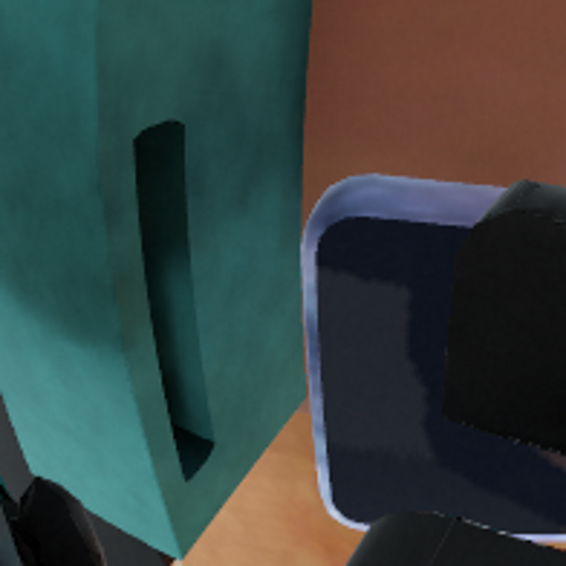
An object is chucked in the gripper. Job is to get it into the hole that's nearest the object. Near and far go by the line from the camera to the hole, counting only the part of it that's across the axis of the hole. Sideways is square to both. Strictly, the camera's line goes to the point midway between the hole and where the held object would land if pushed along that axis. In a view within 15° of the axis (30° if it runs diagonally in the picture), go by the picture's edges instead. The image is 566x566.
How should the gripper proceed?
Tilt the object's tail end 11 degrees toward the bottom of the picture and 11 degrees nearer to the camera, pivoting on its leading end. Turn it 2 degrees clockwise, as seen from its tail end. Shift the object 3.0 mm nearer to the camera. Then push it straight in.
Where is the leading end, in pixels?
[312, 376]
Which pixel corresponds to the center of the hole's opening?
[175, 323]
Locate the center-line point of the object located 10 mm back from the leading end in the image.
[367, 382]
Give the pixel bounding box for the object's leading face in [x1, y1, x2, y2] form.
[297, 191, 328, 515]
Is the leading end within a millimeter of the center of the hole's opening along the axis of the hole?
no
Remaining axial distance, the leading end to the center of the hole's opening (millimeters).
29.2 mm
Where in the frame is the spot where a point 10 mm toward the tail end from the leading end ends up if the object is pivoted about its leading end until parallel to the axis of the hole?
[364, 392]
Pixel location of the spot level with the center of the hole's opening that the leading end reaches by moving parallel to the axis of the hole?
[182, 327]
